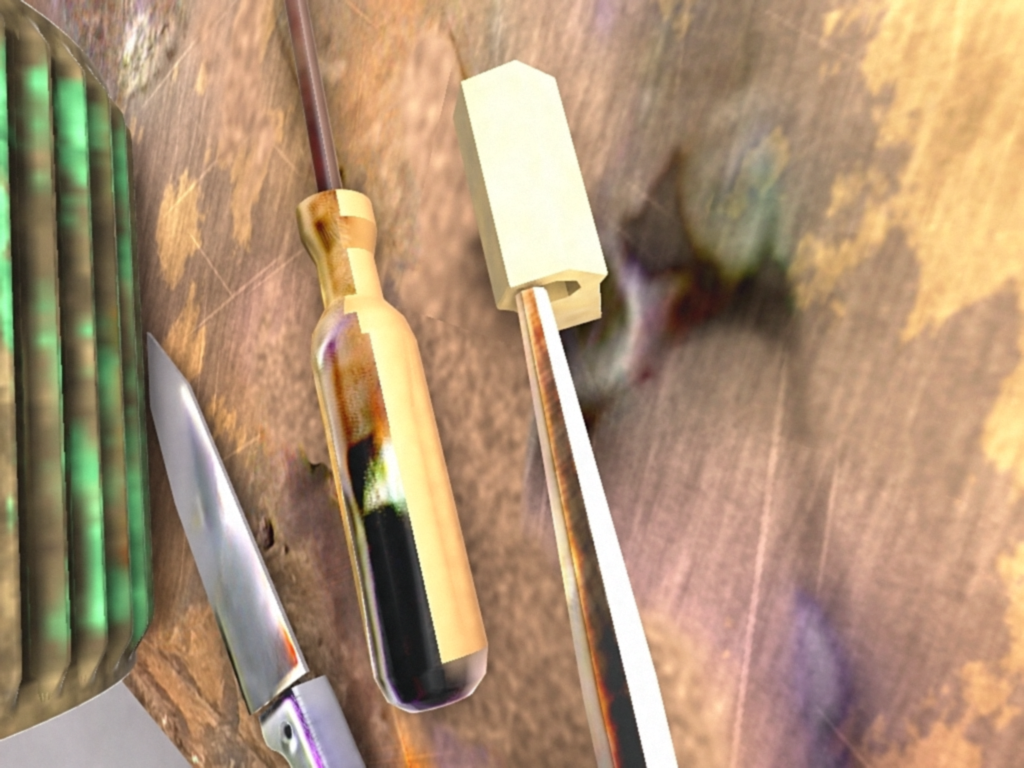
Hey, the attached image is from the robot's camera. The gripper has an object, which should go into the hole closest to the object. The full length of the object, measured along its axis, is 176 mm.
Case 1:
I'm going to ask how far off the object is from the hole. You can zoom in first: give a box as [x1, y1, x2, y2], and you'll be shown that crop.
[440, 240, 630, 430]
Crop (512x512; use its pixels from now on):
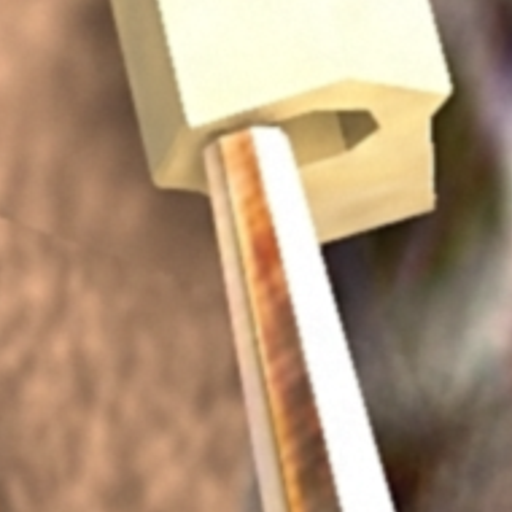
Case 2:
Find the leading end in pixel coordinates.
(245, 143)
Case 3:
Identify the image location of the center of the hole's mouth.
(300, 141)
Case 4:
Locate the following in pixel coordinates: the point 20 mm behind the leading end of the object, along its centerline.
(308, 422)
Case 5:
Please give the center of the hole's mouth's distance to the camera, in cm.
13.6 cm
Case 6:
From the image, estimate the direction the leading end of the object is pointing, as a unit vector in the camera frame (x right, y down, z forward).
[-0.21, -0.96, 0.19]
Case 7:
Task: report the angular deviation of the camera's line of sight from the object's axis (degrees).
72°
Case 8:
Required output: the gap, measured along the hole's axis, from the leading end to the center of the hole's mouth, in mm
1 mm
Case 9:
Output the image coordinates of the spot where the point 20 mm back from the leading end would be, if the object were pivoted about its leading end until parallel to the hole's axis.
(313, 420)
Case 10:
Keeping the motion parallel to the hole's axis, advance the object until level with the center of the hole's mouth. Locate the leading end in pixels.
(241, 129)
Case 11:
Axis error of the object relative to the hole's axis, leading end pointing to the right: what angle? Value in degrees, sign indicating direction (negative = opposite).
1
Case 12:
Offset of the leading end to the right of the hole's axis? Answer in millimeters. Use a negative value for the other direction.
-4
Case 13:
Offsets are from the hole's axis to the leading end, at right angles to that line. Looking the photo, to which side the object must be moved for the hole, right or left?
Right
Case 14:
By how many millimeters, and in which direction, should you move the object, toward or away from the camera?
6 mm away from the camera
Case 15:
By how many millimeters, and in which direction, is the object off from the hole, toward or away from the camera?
6 mm toward the camera
